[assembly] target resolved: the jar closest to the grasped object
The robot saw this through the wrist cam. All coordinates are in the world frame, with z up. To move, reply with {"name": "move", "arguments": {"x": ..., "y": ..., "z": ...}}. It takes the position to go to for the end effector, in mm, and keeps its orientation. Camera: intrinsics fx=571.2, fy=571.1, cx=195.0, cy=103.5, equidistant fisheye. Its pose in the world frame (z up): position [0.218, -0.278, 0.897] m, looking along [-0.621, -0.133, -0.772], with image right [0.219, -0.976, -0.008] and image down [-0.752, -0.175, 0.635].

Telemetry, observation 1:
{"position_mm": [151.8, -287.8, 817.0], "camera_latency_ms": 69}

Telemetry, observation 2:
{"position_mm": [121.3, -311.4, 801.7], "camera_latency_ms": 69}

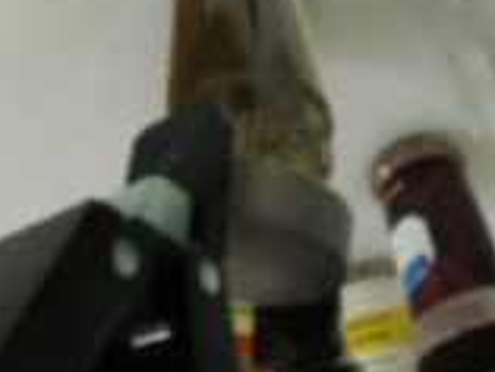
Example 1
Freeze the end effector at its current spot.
{"name": "move", "arguments": {"x": 121.3, "y": -311.4, "z": 801.7}}
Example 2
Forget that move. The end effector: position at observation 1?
[151.8, -287.8, 817.0]
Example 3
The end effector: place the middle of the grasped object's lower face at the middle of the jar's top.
{"name": "move", "arguments": {"x": 123.4, "y": -310.9, "z": 790.5}}
